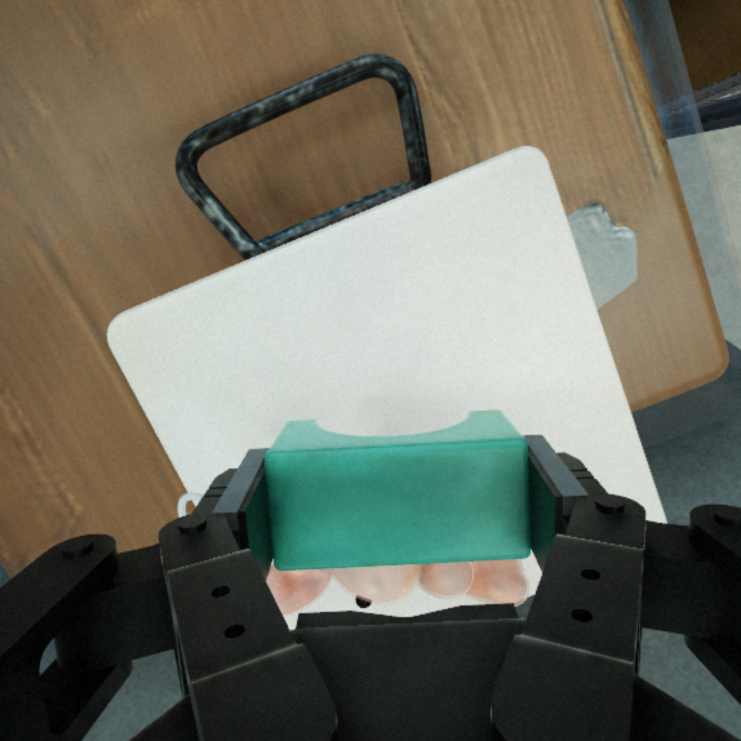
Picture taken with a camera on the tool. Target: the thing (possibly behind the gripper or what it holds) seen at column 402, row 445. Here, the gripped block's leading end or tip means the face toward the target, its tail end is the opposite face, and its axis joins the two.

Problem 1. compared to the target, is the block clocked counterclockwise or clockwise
clockwise
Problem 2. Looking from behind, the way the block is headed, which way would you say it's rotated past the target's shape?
Clockwise.
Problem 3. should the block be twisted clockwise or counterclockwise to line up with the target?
counterclockwise
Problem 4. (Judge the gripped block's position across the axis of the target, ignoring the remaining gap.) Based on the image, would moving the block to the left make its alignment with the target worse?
Yes
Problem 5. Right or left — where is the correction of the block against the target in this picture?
Right
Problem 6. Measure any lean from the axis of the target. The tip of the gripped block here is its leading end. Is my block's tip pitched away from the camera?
Yes.
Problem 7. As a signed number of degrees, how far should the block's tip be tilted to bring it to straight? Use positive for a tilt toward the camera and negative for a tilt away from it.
+7°
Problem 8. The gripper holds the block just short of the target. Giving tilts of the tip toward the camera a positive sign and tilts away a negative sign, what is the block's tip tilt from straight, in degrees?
-7°
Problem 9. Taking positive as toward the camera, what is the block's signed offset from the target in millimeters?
+8.9 mm
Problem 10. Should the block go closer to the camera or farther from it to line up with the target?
Farther
